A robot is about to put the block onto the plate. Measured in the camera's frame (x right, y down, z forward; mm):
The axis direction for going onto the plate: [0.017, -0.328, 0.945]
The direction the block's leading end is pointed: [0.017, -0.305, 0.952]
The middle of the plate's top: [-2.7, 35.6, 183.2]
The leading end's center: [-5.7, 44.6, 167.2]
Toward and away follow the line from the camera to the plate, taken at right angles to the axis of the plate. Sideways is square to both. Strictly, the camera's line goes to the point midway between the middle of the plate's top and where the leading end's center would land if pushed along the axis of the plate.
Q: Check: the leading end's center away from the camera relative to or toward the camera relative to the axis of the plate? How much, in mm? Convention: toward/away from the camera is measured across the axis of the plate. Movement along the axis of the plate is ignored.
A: away, 3.4 mm
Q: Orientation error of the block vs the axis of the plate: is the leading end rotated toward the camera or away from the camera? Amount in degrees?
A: away, 1°
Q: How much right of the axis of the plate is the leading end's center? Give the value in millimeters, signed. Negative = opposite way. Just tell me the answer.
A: -2.4
